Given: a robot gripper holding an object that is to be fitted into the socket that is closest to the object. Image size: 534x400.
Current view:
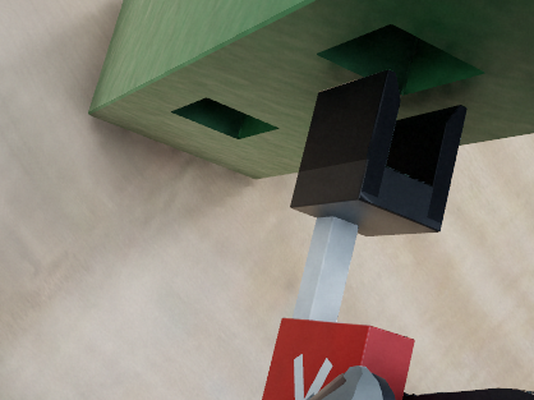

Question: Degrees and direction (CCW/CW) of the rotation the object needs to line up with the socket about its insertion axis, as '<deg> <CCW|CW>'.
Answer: 2 CCW

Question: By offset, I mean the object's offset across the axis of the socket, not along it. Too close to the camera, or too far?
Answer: Too far.

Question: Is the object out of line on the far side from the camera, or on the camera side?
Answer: On the far side from the camera, 9.3 mm.
